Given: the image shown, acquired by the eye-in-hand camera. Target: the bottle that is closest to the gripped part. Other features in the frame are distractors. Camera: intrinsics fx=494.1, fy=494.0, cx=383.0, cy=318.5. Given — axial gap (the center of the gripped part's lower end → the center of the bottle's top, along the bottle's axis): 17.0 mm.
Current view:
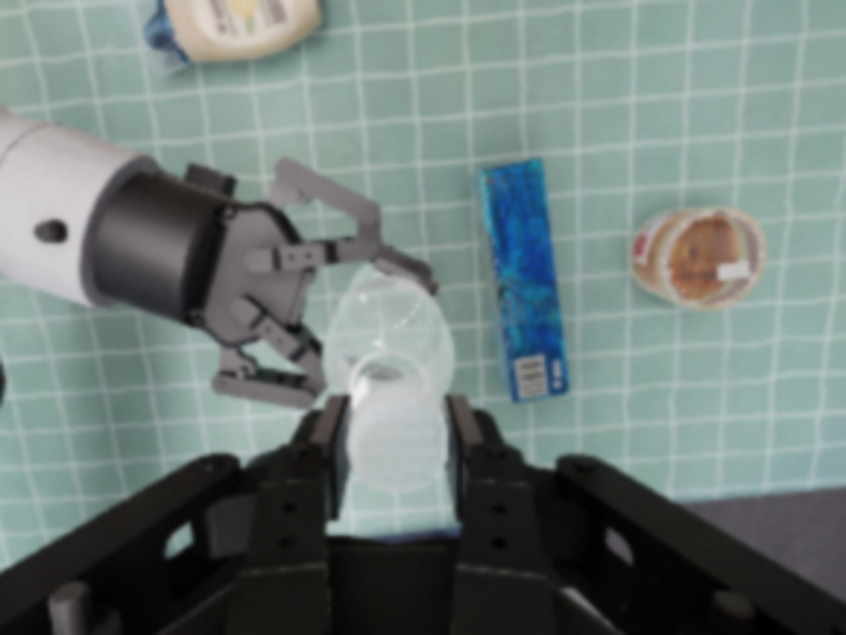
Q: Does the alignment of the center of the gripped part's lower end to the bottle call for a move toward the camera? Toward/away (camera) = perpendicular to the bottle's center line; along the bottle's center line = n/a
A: yes

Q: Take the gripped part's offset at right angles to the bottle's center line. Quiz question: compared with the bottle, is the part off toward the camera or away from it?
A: Away from it
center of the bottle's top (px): (389, 402)
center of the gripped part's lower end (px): (397, 428)
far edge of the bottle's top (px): (389, 436)
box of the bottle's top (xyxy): [351, 366, 426, 436]
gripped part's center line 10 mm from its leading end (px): (397, 443)
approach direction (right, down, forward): [0.01, -0.22, 0.97]
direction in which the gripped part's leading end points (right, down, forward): [0.03, -0.22, 0.98]
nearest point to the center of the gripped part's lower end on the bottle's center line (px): (389, 422)
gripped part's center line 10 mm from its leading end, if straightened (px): (397, 443)
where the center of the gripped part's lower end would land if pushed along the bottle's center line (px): (396, 407)
